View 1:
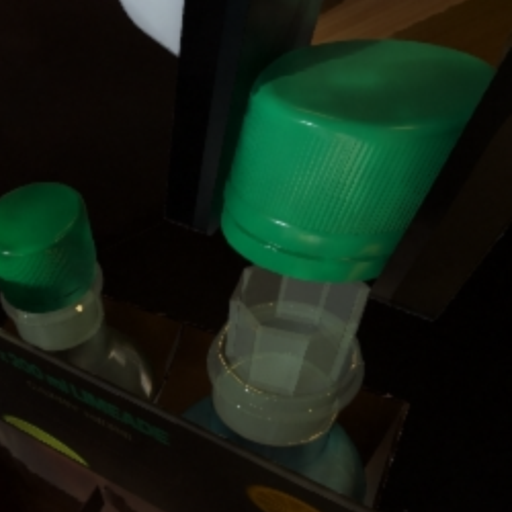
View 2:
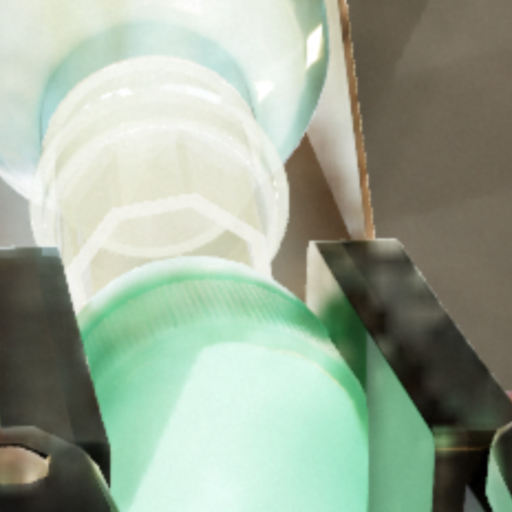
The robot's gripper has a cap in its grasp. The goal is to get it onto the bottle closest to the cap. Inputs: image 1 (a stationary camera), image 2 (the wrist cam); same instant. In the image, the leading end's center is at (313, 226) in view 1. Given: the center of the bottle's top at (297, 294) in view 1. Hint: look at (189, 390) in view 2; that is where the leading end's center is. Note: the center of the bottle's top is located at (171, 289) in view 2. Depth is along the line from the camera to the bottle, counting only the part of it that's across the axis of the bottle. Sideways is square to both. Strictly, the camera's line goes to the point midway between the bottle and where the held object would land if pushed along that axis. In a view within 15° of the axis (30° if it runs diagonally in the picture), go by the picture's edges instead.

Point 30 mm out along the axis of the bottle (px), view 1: (337, 126)
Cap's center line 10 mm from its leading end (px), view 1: (341, 158)
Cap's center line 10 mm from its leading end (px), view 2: (208, 431)
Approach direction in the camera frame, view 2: [0.07, -0.39, 0.92]
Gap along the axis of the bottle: 16 mm
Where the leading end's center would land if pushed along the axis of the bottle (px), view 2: (176, 306)
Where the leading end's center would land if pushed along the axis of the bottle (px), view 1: (295, 302)
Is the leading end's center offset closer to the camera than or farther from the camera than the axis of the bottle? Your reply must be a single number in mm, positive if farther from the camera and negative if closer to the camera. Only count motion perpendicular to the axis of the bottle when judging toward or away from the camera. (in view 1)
-2
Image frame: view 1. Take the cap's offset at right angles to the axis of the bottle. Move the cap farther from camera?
Yes
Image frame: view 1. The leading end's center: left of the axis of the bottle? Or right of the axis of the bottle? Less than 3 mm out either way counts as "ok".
ok
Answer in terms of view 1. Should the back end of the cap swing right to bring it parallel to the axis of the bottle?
No
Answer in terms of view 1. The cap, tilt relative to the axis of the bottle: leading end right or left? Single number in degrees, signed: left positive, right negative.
7.0
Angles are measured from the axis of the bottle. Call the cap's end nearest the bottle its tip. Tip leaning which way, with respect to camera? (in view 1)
Toward the camera.
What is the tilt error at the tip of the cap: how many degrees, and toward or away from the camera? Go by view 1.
7.7° toward the camera
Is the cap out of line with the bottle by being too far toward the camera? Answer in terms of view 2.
No
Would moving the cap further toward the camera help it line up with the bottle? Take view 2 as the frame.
Yes
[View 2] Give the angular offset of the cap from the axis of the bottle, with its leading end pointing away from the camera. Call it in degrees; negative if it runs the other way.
8.5
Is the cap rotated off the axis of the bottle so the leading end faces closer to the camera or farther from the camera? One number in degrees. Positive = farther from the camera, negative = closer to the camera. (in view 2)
8.5
